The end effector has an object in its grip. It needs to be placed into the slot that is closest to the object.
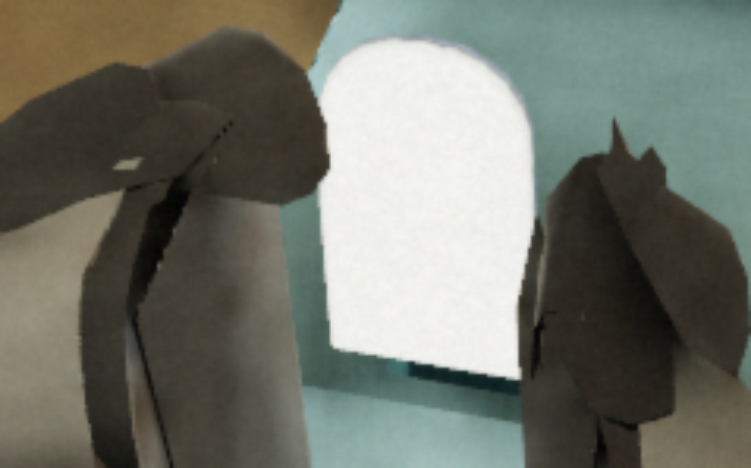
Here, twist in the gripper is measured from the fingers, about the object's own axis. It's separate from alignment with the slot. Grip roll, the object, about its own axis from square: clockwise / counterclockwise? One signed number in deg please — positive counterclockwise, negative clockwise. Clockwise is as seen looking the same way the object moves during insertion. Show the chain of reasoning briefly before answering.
Across its leading end, its midline runs from (333, 342) to (529, 375)
Square in the fingers, that would run from (330, 358) to (531, 358)
So it's rolled about 13° clockwise
Answer: -13
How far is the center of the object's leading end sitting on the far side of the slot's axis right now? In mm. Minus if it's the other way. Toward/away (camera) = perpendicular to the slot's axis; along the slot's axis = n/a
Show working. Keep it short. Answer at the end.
Leading end at (431, 358), slot at (518, 366)
Gap along the axis ≈ 1.6 mm
Pushed straight in, it lands at (431, 369)
Its miss has a component of 5.4 px toward the camera
Scale that way ≈ 7.76 px/mm
Offset = 5.4 / 7.76 = 0.7 mm
Answer: -0.7
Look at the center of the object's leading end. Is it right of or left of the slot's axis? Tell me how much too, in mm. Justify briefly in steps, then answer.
Leading end at (431, 358), slot at (518, 366)
Gap along the axis ≈ 1.6 mm
Pushed straight in, it lands at (431, 369)
Its miss has a component of 87.5 px left
Scale that way ≈ 10.25 px/mm
Offset = 87.5 / 10.25 = 8.5 mm
Answer: Left, 8.5 mm
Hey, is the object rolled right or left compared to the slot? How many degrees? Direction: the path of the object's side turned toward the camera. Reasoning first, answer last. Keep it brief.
Across its leading end, its midline runs from (333, 342) to (529, 375)
Matched to the slot, that would run from (333, 342) to (529, 375)
So it's rolled about 0°
Answer: 0°
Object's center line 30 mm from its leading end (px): (425, 111)
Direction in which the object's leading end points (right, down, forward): [-0.03, 0.64, 0.77]
